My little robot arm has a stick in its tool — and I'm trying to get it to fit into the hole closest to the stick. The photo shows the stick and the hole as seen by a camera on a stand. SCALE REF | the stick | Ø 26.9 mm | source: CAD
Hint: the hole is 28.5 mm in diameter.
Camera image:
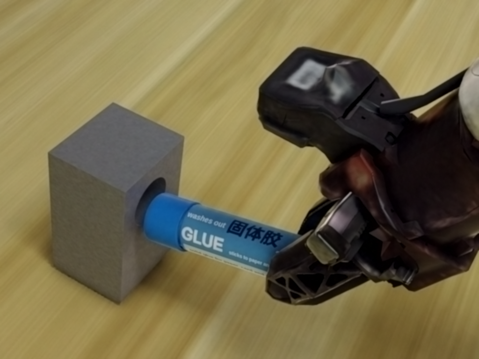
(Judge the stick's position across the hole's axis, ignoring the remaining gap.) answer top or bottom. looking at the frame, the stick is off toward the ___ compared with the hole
bottom
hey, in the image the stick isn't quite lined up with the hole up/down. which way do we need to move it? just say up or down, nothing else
up
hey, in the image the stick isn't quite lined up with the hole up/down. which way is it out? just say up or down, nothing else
down
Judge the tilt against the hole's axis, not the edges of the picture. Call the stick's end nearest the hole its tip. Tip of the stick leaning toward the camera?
No
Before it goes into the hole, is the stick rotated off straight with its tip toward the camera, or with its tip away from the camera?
It's rotated with its tip away from the camera.
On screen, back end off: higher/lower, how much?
Higher, 8°
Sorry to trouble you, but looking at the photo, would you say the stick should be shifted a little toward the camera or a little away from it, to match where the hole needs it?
toward
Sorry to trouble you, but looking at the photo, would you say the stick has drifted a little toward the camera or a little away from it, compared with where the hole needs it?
away
